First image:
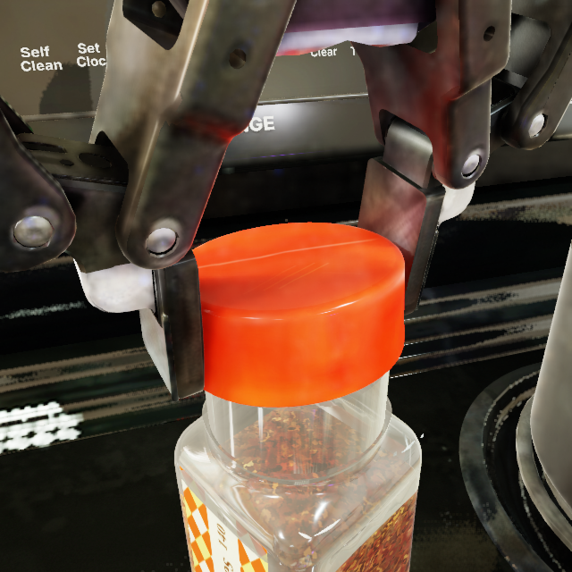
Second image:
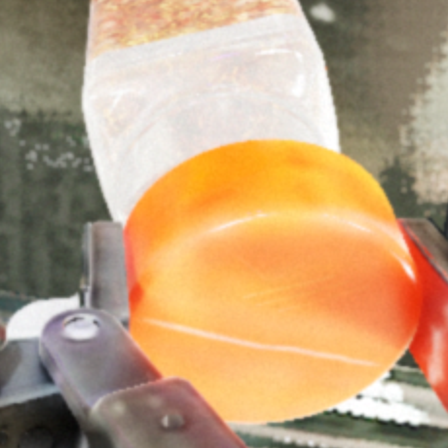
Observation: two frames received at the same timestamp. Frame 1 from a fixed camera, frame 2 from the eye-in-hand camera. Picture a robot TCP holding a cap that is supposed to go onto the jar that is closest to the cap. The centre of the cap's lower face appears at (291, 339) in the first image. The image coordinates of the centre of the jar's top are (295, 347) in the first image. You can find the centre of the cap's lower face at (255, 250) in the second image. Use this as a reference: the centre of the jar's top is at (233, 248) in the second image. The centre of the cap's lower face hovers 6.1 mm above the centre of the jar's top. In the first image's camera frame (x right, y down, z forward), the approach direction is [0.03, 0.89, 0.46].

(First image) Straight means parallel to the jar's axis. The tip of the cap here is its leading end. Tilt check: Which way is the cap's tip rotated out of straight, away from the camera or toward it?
The tip is rotated 2° toward the camera.
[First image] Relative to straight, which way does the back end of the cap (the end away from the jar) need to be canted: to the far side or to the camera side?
Camera side
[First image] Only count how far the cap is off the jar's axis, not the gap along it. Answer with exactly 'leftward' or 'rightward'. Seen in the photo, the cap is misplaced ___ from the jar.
leftward
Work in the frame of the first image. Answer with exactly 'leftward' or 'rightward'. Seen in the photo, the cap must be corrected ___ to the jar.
rightward
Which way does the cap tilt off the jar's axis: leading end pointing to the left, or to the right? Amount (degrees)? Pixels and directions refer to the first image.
Right, 3°
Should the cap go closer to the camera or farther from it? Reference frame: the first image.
Farther
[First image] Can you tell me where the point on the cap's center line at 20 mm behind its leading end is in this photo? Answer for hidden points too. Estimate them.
(284, 266)
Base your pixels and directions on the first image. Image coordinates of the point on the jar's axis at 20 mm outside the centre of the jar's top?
(293, 280)
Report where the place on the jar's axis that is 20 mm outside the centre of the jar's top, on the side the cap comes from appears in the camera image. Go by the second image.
(244, 314)
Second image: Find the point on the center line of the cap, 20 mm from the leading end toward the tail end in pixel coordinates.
(272, 324)
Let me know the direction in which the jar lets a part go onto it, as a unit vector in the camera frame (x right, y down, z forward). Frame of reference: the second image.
[-0.04, -0.53, 0.85]
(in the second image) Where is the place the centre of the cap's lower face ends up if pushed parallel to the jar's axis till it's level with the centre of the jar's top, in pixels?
(251, 231)
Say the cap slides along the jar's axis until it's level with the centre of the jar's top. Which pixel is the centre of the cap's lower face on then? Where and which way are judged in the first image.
(292, 359)
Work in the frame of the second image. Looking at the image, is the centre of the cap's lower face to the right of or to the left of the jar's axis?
Right
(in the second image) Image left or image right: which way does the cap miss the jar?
Image right
